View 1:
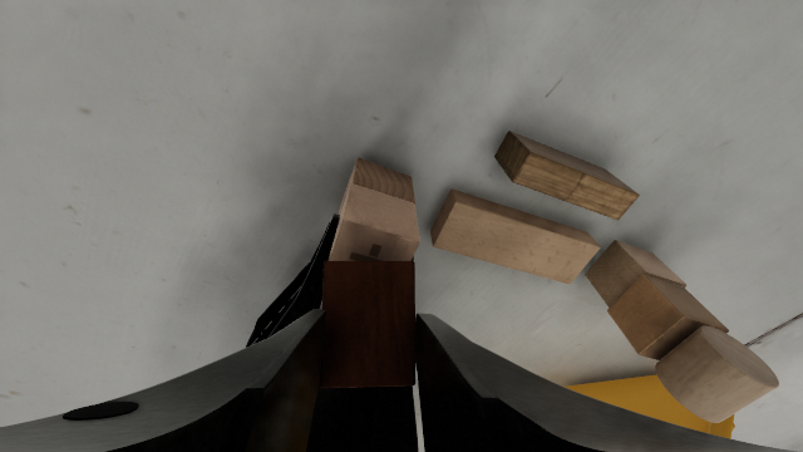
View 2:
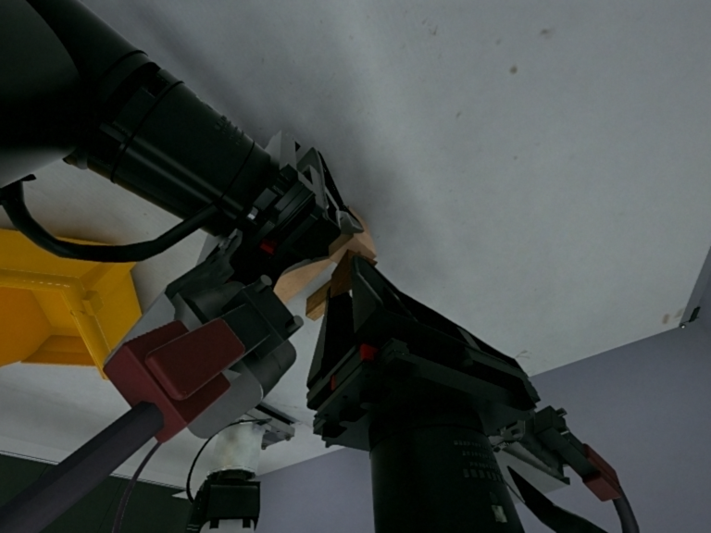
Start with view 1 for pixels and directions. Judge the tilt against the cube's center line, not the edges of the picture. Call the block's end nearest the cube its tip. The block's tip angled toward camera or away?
toward

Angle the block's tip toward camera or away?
away

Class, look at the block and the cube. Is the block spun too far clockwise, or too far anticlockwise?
anticlockwise

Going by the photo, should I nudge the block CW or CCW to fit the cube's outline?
Nudge it 18° CW.

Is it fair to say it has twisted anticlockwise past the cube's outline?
Yes
